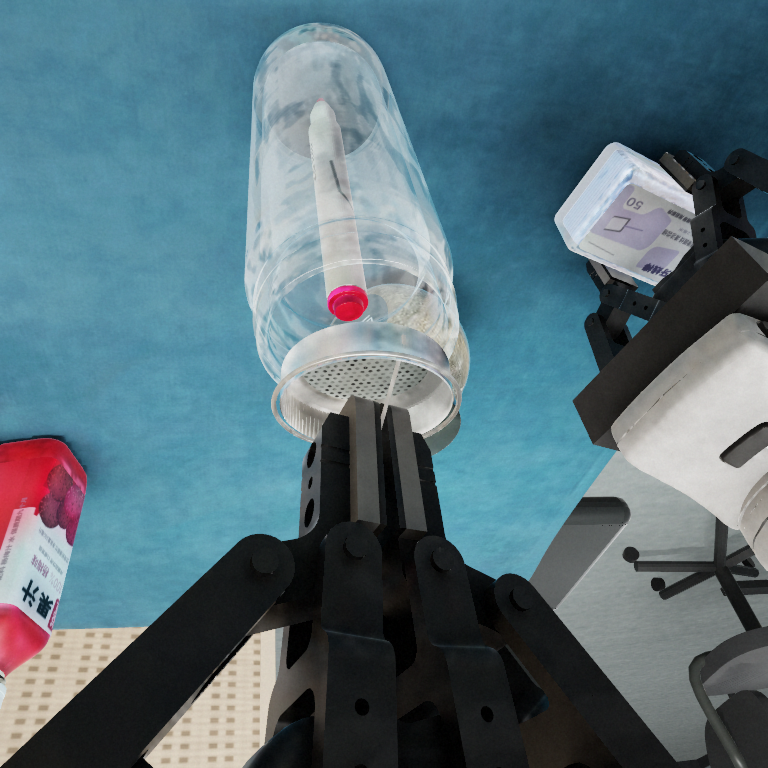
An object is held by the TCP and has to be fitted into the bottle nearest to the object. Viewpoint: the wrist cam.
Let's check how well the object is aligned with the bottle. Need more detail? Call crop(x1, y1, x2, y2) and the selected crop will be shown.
crop(160, 230, 480, 550)
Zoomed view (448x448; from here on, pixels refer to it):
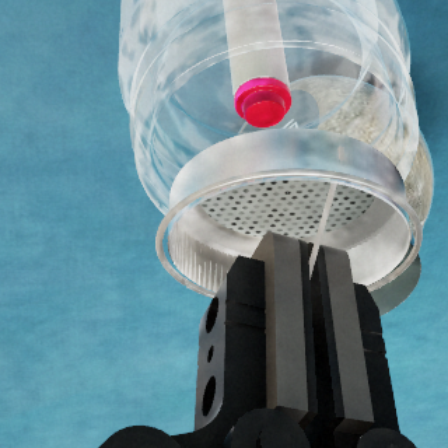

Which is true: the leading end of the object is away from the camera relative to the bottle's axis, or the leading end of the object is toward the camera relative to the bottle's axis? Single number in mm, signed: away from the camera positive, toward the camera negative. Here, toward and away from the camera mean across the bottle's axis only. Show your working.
Leading end at (287, 191), bottle at (279, 156)
Gap along the axis ≈ 9.9 mm
Pushed straight in, it lands at (282, 158)
Its miss has a component of 2.2 px away from the camera
Scale that way ≈ 3.57 px/mm
Offset = 2.2 / 3.57 = 0.6 mm
Answer: 0.6

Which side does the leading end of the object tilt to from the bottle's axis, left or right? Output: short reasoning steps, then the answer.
Leading end at (287, 191)
10 mm back along its center line: (289, 233)
If it were straight, that would be at (293, 226)
The difference has a component of 5.0 px left
At about 5.17 px/mm, that's 5.0 / 5.17 = 1.0 mm
Its rear end leans asin(1.0 / 10) = 6° that way, so its leading end points right
Answer: Right

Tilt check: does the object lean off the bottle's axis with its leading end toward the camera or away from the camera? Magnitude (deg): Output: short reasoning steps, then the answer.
If it were straight, the object would be seen about 44° from end-on
It's seen about 56° from end-on
Its rear end leans 56 - 44 = 12° away from the camera, so its leading end points toward the camera
Answer: 12° toward

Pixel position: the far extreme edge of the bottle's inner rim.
(293, 242)

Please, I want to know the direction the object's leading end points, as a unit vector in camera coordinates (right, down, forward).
[-0.05, -0.84, 0.54]
